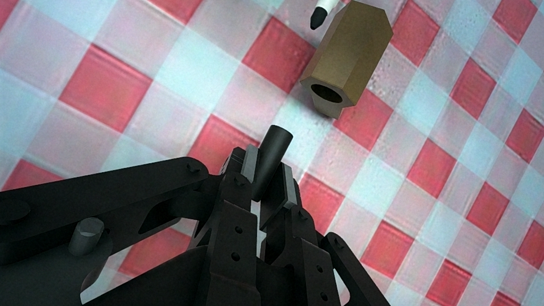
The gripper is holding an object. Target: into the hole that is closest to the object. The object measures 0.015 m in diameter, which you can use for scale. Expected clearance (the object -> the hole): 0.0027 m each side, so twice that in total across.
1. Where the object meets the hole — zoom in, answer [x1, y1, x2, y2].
[240, 10, 410, 180]
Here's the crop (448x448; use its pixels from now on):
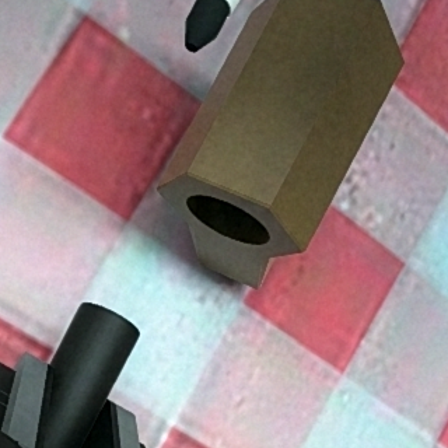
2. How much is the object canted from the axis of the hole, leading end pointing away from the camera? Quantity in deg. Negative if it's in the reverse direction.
7
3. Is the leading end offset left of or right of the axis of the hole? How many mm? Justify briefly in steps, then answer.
Leading end at [110, 319], hole at [227, 220]
Gap along the axis ≈ 32.0 mm
Pushed straight in, it lands at [177, 193]
Its miss has a component of 56.4 px left
Scale that way ≈ 4.48 px/mm
Offset = 56.4 / 4.48 = 12.6 mm
Final answer: 12.6 mm left
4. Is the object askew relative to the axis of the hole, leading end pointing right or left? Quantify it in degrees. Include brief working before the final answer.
Leading end at [110, 319]
30 mm back along its center line: [47, 440]
If it were straight, that would be at [45, 439]
The difference has a component of 2.6 px right
At about 4.61 px/mm, that's 2.6 / 4.61 = 0.6 mm
Its tail end leans asin(0.6 / 30) = 1° that way, so its leading end points left
Final answer: 1° left
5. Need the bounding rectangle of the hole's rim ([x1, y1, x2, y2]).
[186, 195, 270, 244]
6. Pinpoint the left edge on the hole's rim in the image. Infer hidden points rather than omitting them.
[186, 199]
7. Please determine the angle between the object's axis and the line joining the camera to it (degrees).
75
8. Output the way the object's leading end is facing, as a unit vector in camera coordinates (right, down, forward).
[0.45, -0.88, 0.16]
